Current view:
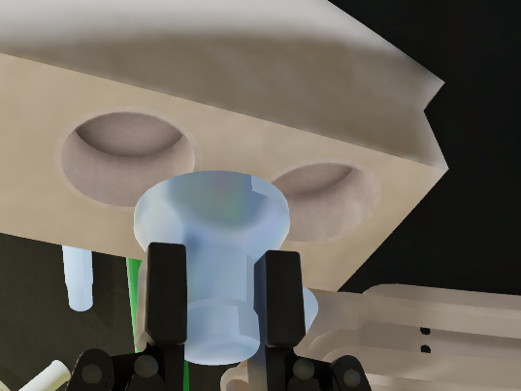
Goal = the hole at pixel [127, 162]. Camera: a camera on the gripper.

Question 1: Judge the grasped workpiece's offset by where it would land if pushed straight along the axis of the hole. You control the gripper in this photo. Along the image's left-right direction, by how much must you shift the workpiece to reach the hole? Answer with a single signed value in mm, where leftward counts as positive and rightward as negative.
+20.4 mm
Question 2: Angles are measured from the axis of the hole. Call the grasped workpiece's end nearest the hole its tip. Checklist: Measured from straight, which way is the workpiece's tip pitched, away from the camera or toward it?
The tip is pitched 7° toward the camera.
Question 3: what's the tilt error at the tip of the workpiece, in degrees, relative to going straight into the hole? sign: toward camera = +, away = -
+7°
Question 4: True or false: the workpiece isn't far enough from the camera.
True
